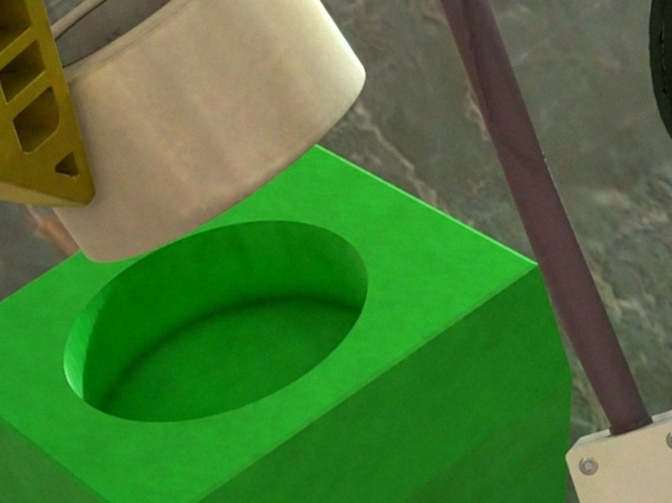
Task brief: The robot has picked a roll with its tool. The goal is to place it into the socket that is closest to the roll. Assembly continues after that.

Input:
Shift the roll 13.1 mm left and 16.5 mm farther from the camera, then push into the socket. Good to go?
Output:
Not yet. Tilt the roll's tail end 13° right and 17° closer to the camera, pivoting on its leading end. Then make that move, and push it straight in.
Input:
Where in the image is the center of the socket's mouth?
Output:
[214, 317]
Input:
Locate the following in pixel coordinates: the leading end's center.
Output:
[224, 161]
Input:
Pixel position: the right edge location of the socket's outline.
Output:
[363, 261]
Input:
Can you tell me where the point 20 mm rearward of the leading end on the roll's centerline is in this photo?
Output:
[168, 79]
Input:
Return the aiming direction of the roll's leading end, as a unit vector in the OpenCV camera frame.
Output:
[0.53, 0.80, 0.28]
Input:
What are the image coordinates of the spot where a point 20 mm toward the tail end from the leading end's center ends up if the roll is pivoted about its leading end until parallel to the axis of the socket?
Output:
[194, 79]
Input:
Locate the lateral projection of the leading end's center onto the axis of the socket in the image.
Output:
[148, 145]
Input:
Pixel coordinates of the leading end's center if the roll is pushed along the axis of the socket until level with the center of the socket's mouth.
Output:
[289, 337]
